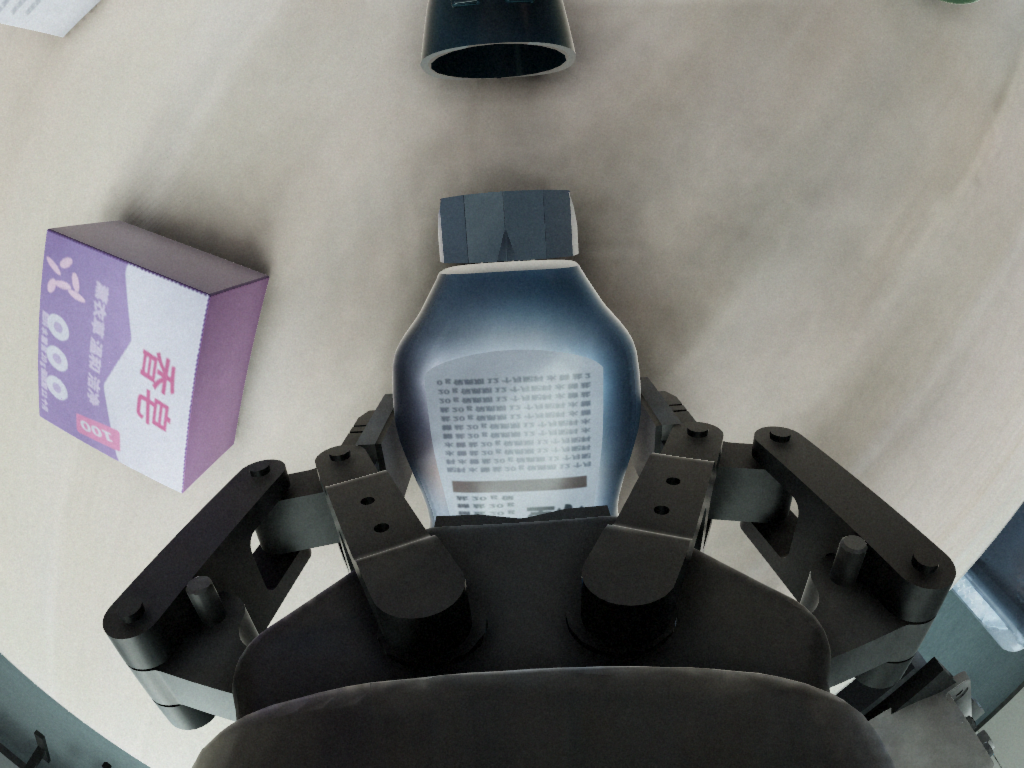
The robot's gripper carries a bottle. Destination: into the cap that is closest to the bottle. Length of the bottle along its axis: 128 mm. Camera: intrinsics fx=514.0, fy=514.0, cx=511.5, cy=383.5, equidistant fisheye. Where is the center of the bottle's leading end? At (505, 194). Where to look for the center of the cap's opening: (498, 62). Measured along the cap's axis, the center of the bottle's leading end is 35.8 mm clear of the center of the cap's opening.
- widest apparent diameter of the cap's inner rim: 135 px
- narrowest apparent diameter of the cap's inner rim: 33 px
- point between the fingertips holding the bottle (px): (517, 416)
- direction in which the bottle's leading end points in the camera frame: [-0.06, -0.95, -0.30]
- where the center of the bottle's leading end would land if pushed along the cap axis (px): (497, 59)
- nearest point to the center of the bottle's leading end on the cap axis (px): (506, 194)
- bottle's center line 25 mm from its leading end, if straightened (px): (510, 291)
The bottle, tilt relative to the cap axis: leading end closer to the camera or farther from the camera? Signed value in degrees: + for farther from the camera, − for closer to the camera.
3
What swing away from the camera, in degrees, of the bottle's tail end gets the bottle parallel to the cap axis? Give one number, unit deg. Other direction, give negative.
3
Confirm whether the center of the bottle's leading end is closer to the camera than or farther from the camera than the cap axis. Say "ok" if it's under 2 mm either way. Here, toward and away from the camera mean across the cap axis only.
closer
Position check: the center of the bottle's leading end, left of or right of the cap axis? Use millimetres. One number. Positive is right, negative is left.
0
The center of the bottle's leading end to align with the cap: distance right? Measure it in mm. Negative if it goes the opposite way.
0
